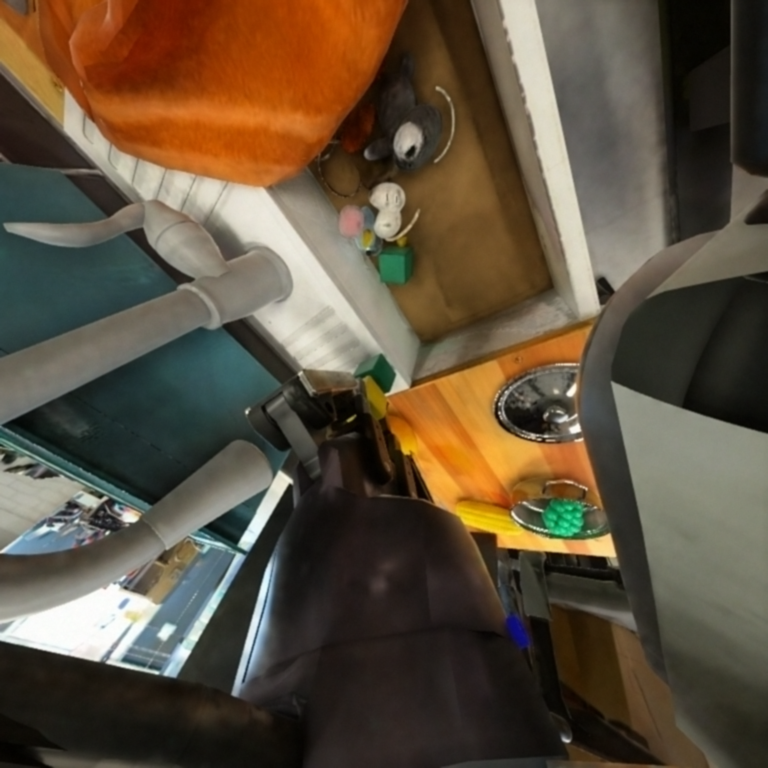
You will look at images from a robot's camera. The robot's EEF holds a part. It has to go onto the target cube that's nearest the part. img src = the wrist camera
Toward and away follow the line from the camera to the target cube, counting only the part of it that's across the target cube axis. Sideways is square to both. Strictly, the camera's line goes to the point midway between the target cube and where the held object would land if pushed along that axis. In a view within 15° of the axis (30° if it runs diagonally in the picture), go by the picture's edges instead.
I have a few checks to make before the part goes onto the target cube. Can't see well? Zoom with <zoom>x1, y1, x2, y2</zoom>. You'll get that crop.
<zoom>330, 340, 430, 440</zoom>
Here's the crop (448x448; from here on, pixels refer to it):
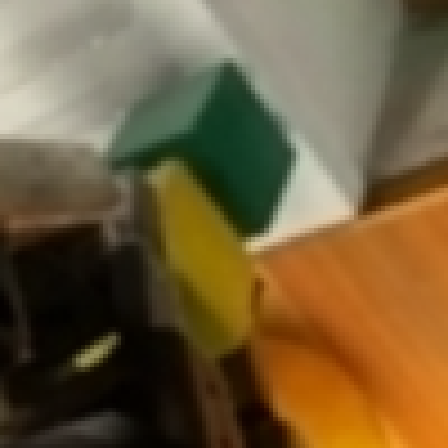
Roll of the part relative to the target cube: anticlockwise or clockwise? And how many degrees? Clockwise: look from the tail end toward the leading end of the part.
anticlockwise, 1.1 deg
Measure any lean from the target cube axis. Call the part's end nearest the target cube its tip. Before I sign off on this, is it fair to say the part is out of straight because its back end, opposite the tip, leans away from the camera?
No
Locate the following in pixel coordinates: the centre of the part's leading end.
(160, 240)
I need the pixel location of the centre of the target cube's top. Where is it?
(177, 206)
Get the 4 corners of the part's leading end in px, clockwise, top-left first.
(59, 219), (178, 153), (260, 260), (143, 318)
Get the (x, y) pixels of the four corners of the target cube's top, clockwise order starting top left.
(86, 175), (191, 133), (270, 239), (165, 271)
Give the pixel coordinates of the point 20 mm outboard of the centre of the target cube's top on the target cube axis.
(144, 271)
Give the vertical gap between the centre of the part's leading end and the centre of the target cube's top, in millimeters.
10.8 mm
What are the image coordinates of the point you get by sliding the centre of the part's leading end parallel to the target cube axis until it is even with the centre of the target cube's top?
(177, 206)
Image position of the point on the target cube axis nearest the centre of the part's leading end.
(160, 240)
